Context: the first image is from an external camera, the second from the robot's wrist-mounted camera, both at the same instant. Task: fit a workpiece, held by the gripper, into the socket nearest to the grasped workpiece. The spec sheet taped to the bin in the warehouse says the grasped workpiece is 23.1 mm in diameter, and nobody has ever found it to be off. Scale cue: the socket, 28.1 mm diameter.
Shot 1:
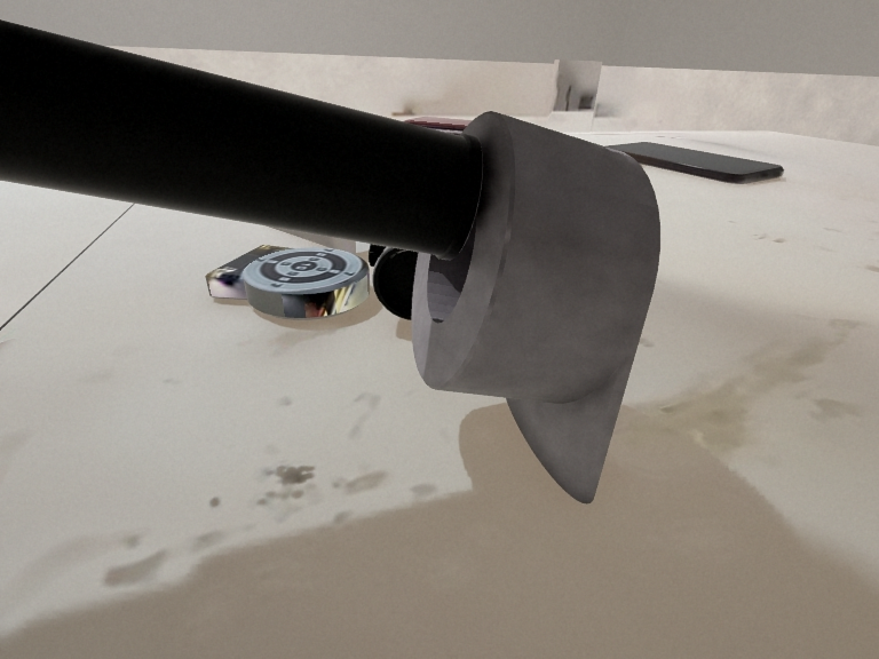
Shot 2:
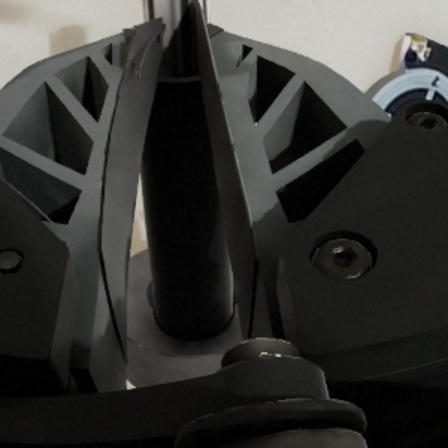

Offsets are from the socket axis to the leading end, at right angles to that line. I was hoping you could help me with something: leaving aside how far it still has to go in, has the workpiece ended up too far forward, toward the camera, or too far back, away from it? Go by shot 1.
forward
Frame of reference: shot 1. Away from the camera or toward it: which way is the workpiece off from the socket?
toward
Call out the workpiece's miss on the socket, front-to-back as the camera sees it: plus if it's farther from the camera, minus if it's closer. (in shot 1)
-2.5 mm
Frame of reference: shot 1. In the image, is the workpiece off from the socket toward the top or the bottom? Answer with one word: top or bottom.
top
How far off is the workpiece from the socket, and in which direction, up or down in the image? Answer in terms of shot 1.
10.6 mm up
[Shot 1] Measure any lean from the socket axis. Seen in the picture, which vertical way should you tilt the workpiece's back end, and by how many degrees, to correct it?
Up, 2°
